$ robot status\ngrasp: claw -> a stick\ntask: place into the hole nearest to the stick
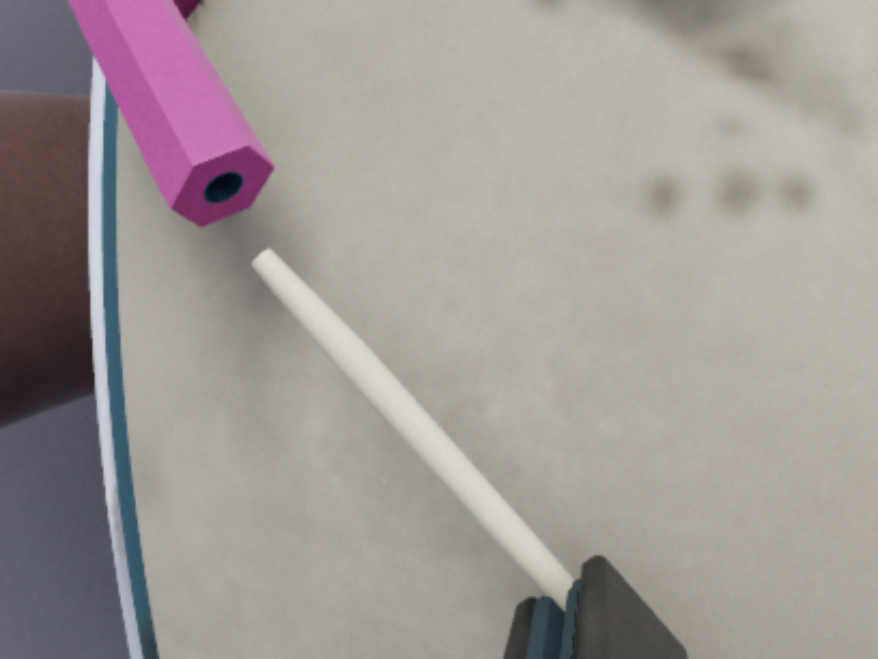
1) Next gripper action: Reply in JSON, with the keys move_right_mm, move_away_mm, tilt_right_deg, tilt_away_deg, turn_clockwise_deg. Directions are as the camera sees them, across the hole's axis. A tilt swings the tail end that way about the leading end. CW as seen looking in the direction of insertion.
{"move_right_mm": 0.3, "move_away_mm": 1.6, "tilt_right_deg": -12, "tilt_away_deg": -23, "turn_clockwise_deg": 0}

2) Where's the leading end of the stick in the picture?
(258, 254)

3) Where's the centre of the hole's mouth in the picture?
(223, 187)

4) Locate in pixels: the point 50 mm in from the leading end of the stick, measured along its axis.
(504, 526)

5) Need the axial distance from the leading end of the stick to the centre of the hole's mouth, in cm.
1.45 cm

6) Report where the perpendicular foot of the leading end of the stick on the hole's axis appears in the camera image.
(264, 259)

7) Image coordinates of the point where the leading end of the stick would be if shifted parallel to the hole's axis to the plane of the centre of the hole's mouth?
(217, 182)

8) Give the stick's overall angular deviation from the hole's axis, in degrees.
26 degrees
